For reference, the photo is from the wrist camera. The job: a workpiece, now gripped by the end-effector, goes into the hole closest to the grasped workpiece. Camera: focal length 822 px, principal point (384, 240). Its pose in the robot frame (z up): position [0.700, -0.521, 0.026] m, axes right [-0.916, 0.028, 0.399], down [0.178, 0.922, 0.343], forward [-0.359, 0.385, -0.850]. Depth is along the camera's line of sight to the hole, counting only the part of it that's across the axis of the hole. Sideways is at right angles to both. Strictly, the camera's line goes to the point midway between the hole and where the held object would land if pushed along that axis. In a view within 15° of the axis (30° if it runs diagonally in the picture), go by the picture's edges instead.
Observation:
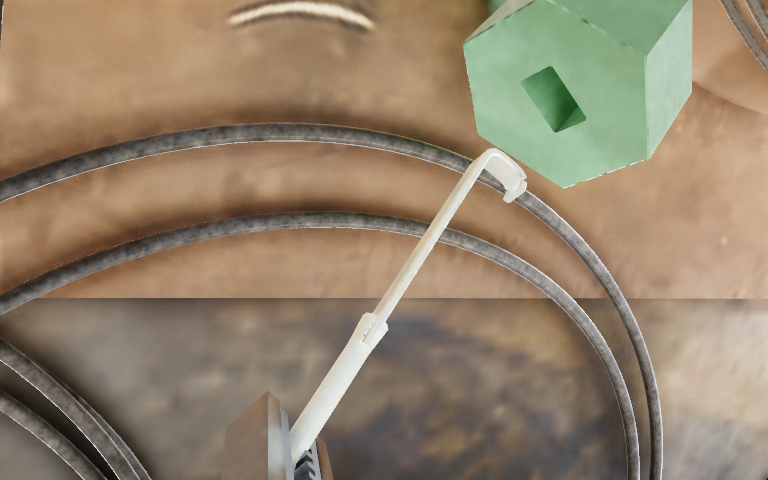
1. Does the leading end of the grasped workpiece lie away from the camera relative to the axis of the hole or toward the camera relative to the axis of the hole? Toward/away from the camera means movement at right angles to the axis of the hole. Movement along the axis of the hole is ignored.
Away
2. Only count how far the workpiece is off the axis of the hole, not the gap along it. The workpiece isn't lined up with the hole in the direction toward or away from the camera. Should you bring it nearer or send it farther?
Nearer
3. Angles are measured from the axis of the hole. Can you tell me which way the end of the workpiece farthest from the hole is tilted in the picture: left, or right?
Right
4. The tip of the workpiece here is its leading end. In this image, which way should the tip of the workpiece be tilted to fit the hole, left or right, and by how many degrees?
Right, 6 degrees
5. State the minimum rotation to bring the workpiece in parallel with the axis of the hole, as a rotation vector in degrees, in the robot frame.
[3, 2, -6]
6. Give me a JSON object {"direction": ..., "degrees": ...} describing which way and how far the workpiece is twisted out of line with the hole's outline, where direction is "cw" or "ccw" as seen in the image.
{"direction": "ccw", "degrees": 13}
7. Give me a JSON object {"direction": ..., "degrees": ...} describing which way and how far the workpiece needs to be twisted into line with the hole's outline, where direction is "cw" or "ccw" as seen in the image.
{"direction": "cw", "degrees": 13}
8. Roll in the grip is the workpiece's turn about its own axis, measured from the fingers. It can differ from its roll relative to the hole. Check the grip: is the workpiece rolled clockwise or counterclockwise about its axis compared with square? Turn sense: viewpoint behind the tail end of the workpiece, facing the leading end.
Counterclockwise
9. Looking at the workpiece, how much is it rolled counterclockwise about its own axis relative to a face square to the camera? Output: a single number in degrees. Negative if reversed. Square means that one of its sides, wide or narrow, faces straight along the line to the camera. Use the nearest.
-13
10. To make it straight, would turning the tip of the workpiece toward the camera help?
No
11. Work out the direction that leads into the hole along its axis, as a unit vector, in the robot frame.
[-0.81, -0.31, -0.50]
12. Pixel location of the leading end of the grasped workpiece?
(504, 165)
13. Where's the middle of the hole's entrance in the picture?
(553, 100)
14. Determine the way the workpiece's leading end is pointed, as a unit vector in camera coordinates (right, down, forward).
[0.48, -0.69, 0.55]
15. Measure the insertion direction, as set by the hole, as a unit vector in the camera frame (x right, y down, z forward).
[0.54, -0.60, 0.59]
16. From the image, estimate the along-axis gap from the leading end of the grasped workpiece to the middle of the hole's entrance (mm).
31.8 mm
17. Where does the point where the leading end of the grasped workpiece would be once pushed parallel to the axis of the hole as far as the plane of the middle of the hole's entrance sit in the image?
(552, 106)
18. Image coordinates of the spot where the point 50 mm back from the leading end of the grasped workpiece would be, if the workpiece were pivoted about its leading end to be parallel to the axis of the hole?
(410, 280)
